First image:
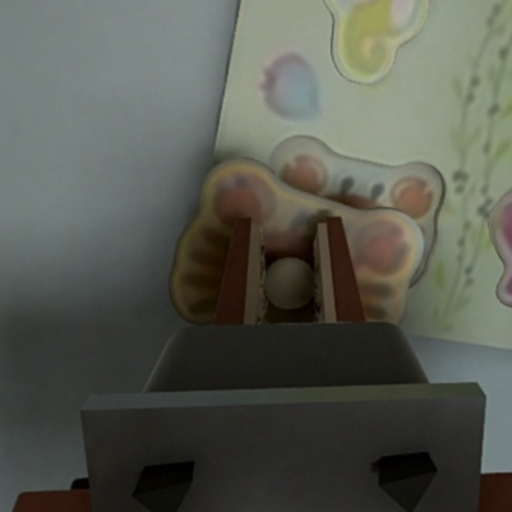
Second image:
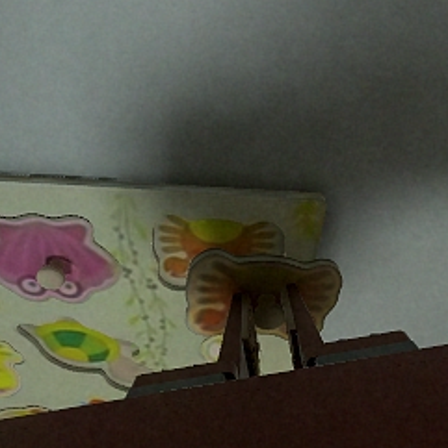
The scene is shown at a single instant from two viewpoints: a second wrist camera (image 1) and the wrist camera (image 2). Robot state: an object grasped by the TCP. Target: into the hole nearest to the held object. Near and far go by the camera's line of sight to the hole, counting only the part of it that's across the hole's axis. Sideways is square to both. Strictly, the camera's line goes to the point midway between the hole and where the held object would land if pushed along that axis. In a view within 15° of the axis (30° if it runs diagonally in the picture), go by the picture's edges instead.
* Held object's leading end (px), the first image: (297, 265)
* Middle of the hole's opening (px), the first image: (350, 219)
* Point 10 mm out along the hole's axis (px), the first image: (357, 227)
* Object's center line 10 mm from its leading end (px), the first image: (298, 277)
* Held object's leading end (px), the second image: (260, 295)
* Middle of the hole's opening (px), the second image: (218, 258)
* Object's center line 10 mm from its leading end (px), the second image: (263, 314)
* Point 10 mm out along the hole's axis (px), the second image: (216, 272)
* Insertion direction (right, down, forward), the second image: [0.02, -0.60, 0.80]
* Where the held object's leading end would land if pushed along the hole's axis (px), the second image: (260, 246)
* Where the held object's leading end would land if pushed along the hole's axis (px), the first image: (286, 233)
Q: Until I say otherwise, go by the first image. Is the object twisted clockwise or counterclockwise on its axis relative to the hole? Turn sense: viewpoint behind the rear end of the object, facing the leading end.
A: Clockwise
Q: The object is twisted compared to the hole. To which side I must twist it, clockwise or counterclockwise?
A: Counterclockwise
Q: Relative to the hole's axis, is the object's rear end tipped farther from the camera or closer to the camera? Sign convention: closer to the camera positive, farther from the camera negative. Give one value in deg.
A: 4
